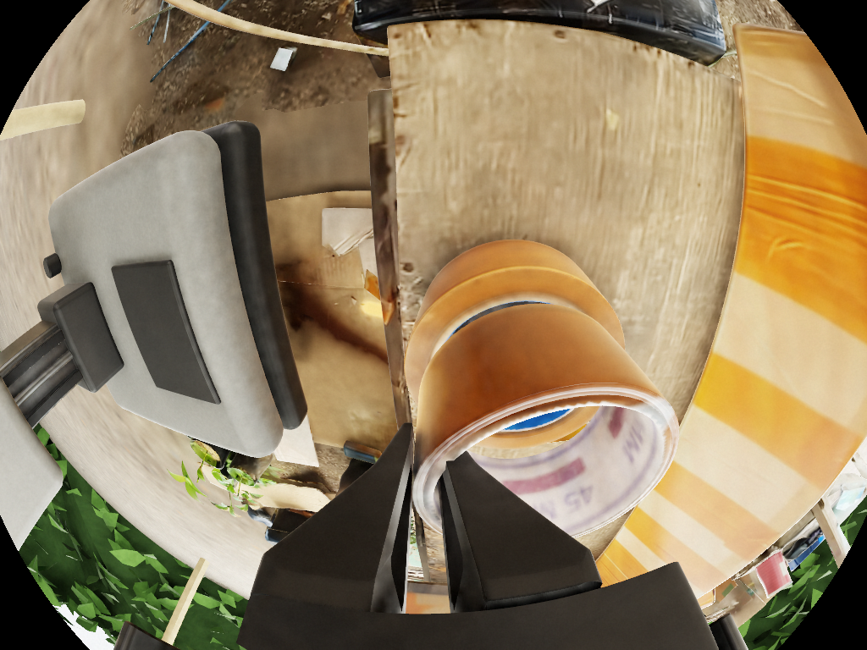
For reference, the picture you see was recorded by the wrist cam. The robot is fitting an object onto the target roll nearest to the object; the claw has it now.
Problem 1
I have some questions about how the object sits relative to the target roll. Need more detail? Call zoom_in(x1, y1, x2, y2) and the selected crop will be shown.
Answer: zoom_in(330, 170, 690, 530)
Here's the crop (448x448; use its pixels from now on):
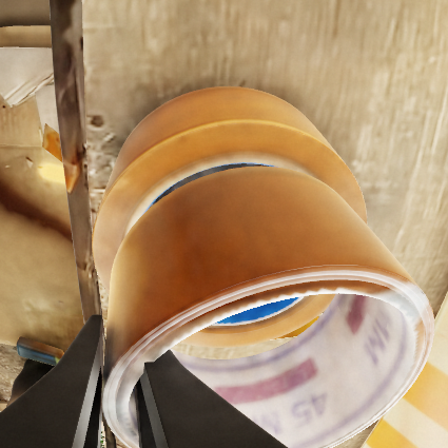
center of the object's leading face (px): (241, 287)
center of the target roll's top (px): (233, 257)
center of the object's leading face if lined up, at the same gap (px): (239, 291)
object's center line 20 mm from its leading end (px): (253, 331)
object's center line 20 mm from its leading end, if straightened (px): (248, 332)

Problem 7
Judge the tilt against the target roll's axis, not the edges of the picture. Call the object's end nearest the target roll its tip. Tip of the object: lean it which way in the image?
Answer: Right

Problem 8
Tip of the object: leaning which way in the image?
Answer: Left

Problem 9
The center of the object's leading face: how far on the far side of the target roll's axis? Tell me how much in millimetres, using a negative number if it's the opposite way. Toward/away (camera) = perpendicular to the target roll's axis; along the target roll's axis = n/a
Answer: -1.3
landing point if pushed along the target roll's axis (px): (236, 254)

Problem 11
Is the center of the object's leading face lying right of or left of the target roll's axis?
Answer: right

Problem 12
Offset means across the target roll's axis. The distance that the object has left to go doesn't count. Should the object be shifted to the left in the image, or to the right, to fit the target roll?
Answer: It should be shifted to the left.
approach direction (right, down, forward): [0.11, -0.48, 0.87]
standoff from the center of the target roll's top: 18.3 mm
